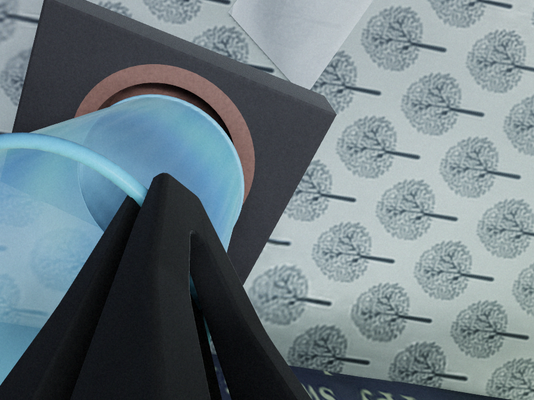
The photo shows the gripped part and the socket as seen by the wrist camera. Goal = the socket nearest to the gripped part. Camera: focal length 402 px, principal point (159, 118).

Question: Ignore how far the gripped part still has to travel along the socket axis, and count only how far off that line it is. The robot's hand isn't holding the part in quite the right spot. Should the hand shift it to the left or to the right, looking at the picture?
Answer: It should shift it to the left.
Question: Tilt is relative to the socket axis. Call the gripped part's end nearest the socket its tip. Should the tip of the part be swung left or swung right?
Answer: It should be swung left.
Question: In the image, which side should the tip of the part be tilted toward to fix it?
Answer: Left
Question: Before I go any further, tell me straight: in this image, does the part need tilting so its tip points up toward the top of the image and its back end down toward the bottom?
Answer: Yes
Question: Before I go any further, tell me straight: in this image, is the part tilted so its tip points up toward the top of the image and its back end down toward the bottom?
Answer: No
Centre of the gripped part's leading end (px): (156, 180)
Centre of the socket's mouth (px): (157, 159)
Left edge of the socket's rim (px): (85, 152)
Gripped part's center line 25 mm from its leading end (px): (138, 199)
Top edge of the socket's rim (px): (157, 82)
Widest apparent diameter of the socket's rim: 155 px
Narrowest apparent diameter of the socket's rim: 140 px
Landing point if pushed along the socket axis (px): (169, 158)
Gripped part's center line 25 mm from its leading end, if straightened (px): (142, 204)
